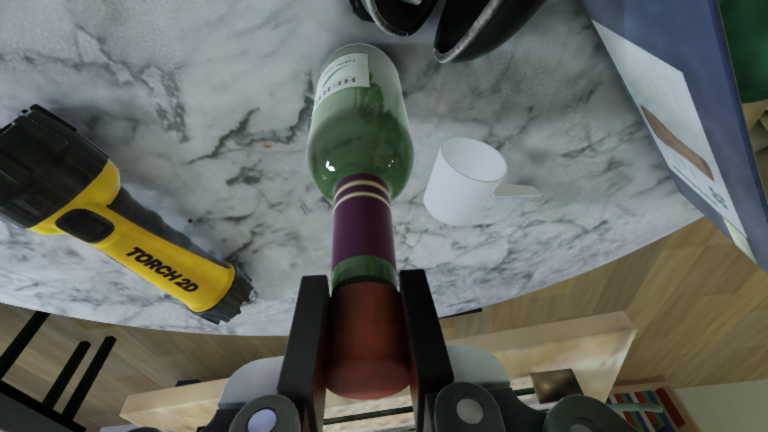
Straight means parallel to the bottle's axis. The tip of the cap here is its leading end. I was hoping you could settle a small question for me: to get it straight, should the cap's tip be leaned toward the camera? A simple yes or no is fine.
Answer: Yes
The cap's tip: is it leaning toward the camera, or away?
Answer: away
